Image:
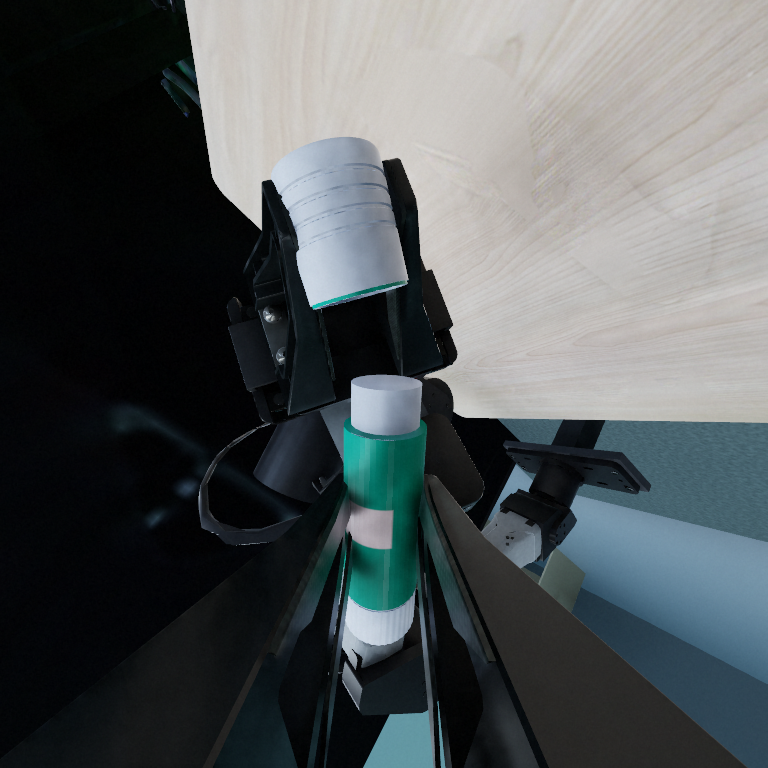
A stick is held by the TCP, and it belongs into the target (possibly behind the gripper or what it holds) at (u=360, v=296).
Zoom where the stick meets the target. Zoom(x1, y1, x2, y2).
zoom(200, 230, 570, 600)
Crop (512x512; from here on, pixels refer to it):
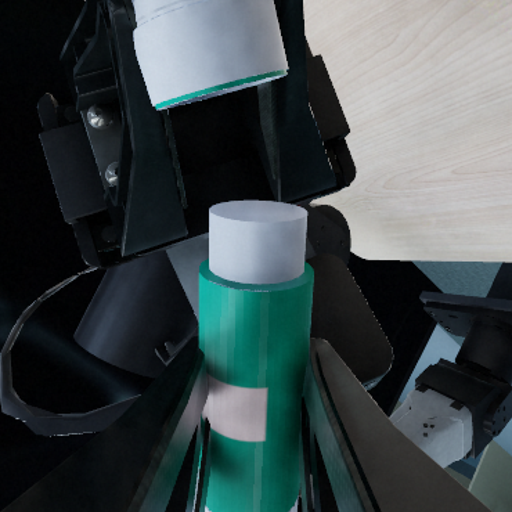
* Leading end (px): (258, 210)
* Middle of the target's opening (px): (222, 92)
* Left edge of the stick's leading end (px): (209, 209)
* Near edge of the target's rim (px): (221, 90)
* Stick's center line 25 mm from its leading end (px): (254, 322)
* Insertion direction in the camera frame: [-0.25, -0.93, -0.25]
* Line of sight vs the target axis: 88.1 degrees
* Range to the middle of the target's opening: 7.9 cm
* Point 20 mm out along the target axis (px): (250, 198)
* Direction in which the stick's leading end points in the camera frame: [0.03, -0.97, -0.23]
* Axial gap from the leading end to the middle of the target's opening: 23.9 mm
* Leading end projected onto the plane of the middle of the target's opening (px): (226, 92)
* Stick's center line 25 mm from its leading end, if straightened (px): (287, 317)

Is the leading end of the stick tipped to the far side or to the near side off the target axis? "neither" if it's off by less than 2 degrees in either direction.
neither

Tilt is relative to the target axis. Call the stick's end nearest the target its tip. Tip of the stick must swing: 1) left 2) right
1

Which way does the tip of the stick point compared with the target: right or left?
Right

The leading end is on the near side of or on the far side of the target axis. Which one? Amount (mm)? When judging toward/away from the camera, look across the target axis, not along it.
Hard to tell from this view: somewhere between 18.0 mm to the near side and 12.0 mm to the far side. I'd look again from closer, or from another side.
